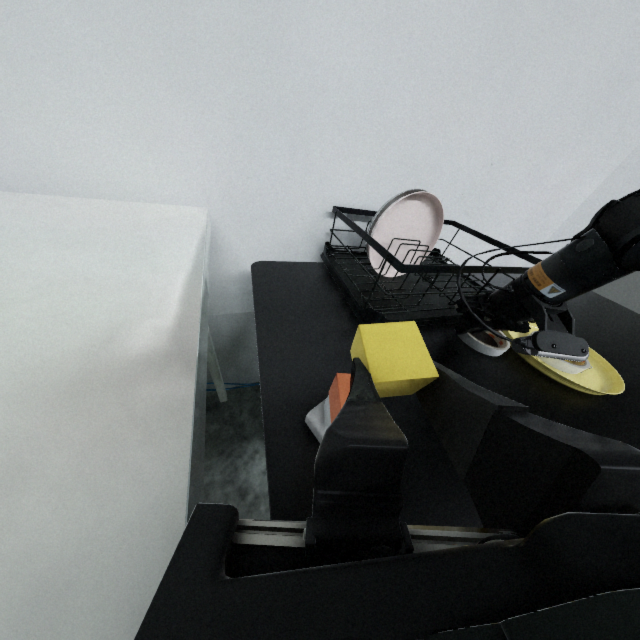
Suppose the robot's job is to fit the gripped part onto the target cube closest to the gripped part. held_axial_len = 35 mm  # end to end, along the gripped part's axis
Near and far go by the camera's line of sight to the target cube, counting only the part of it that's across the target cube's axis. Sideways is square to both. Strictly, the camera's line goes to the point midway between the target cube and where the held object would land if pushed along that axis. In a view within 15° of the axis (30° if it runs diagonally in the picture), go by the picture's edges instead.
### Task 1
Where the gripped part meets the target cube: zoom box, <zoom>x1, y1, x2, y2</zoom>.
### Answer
<zoom>290, 310, 440, 460</zoom>
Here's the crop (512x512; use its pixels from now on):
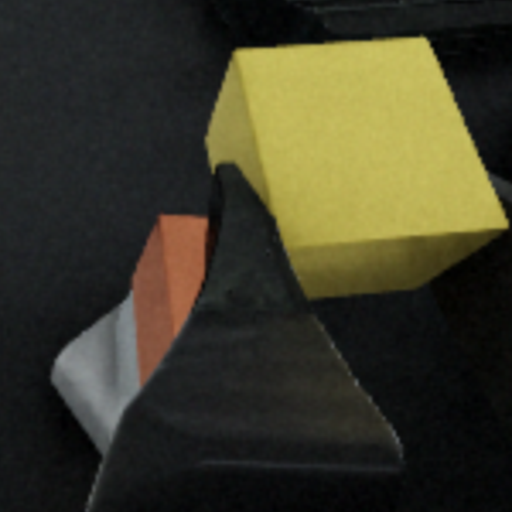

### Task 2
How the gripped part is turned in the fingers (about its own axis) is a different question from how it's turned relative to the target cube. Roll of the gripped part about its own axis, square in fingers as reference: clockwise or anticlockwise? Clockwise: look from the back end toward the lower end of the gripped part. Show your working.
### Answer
Across its lower end, its midline runs from (282, 132) to (328, 298)
Square in the fingers, that would run from (292, 132) to (316, 298)
So it's rolled about 7° anticlockwise
=> Anticlockwise

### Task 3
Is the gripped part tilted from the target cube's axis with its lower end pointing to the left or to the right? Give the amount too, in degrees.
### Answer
0 deg

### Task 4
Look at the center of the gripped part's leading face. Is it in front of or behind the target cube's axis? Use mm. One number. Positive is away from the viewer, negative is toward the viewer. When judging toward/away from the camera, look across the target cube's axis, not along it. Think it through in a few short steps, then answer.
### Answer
Lower end at (303, 209), target cube at (236, 281)
Gap along the axis ≈ 35.7 mm
Pushed straight on, it lands at (247, 290)
Its miss has a component of 0.9 px toward the viewer
Scale that way ≈ 3.57 px/mm
Offset = 0.9 / 3.57 = 0.3 mm
=> -0.3

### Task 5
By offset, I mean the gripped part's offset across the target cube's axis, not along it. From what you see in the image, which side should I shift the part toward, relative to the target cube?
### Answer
The left

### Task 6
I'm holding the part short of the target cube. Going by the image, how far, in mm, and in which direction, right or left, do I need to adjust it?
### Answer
3.0 mm, left

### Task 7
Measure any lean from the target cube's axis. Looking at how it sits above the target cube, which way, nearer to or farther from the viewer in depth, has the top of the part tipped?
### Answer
Toward the viewer

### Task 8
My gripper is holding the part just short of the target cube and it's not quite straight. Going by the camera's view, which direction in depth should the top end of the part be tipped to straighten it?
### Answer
Away from the camera

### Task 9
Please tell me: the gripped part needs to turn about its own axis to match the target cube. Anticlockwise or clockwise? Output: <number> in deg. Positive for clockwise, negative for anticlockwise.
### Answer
4

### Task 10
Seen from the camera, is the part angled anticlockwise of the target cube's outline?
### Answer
Yes
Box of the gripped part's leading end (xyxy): [204, 126, 417, 306]
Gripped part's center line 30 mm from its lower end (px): (350, 143)
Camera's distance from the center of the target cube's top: 17.2 cm
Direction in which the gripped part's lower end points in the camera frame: [0.00, 0.57, 0.82]
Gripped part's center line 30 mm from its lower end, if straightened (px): (370, 113)
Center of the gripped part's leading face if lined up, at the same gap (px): (291, 199)
